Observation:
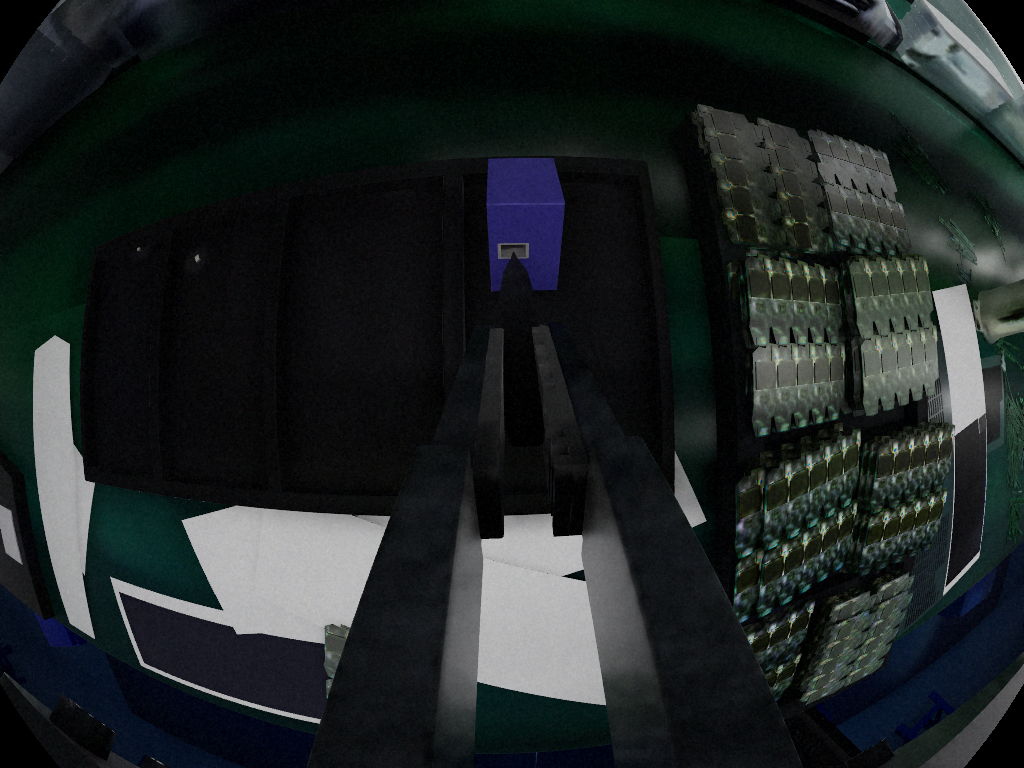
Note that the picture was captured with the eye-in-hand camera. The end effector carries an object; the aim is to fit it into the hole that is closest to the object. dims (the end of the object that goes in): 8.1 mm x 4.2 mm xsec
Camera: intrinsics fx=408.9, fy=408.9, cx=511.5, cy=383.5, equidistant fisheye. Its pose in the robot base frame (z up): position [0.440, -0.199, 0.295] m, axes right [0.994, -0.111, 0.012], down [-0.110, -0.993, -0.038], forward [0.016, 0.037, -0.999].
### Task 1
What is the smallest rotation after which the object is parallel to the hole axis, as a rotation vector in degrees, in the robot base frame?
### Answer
[24, -1, 1]
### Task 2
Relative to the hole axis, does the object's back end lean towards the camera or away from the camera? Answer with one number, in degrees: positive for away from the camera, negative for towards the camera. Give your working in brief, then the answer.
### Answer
If it were straight, the object would be seen about 38° from end-on
It's seen about 14° from end-on
Its back end leans 38 - 14 = 24° towards the camera, so its leading end points away from the camera
So: -24
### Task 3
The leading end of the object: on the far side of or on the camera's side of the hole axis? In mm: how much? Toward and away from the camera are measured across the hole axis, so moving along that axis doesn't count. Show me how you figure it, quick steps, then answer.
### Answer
Leading end at (513, 253), hole at (513, 250)
Gap along the axis ≈ 5.7 mm
Pushed straight in, it lands at (513, 245)
Its miss has a component of 5.0 px towards the camera
Scale that way ≈ 1.83 px/mm
Offset = 5.0 / 1.83 = 2.7 mm
So: Camera's side, 2.7 mm
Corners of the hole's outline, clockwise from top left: (500, 245), (525, 244), (525, 256), (501, 257)
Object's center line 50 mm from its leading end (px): (514, 292)
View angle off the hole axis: 37°
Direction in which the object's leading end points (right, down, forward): [0.00, -0.53, 0.85]
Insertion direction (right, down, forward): [-0.03, -0.83, 0.56]
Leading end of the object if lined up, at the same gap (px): (513, 259)
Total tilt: 24°
